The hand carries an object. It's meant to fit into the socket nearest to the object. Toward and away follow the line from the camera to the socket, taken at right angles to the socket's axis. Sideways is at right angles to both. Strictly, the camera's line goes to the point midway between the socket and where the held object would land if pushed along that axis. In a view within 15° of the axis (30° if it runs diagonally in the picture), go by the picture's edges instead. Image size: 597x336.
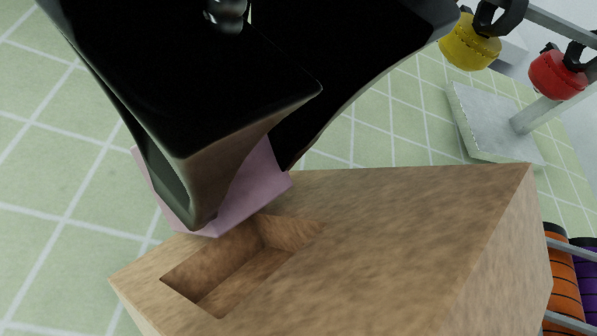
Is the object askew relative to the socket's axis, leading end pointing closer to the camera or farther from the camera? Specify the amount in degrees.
3° closer
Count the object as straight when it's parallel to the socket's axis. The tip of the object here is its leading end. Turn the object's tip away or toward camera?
away
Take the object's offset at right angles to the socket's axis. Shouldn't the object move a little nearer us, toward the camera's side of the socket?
Yes
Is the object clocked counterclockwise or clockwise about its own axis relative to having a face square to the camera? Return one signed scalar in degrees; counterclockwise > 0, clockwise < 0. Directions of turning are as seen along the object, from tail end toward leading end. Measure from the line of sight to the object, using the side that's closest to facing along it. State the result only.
26
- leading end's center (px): [232, 209]
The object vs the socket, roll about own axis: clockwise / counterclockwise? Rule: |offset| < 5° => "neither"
neither
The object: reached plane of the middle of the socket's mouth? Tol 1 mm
no
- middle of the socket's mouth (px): [240, 252]
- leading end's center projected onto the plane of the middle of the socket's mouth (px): [238, 221]
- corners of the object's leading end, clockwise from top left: [172, 232], [242, 189], [295, 186], [217, 240]
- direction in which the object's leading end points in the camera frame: [0.37, 0.90, 0.22]
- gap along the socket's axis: 4.9 mm
